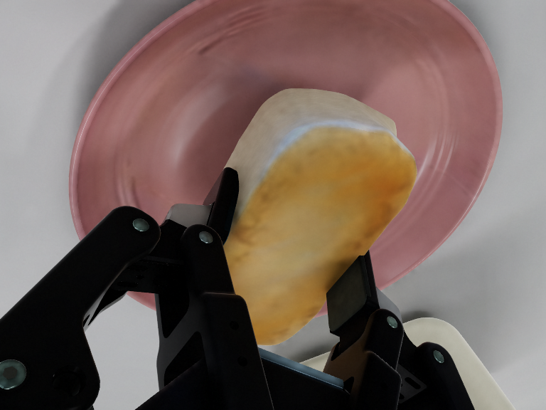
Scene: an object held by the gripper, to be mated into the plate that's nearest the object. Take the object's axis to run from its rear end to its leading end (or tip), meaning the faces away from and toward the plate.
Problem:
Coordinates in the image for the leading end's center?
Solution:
(275,199)
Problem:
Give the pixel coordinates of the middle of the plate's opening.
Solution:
(302,202)
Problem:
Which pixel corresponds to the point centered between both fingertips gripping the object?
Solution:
(286,214)
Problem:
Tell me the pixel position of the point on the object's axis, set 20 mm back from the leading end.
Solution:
(287,227)
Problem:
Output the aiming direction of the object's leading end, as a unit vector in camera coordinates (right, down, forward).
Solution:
[-0.22, -0.57, 0.79]
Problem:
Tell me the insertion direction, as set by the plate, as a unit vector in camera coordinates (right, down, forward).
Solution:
[-0.23, -0.65, 0.73]
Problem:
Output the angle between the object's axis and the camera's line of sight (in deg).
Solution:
37
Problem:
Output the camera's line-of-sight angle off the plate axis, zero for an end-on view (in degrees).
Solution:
44
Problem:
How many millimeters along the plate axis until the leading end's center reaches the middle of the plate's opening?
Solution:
6.6 mm
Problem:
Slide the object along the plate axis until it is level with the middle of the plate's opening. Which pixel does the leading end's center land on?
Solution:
(272,190)
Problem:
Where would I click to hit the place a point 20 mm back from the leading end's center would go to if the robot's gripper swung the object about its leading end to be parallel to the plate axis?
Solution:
(287,231)
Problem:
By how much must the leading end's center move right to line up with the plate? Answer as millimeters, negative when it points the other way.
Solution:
10.6
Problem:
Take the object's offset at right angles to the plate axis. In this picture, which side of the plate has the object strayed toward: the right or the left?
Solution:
It has strayed toward the left.
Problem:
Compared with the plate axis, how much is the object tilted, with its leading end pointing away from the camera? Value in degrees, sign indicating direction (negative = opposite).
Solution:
6
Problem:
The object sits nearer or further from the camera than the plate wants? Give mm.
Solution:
Nearer, 13.9 mm.
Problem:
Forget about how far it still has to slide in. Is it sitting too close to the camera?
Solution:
Yes
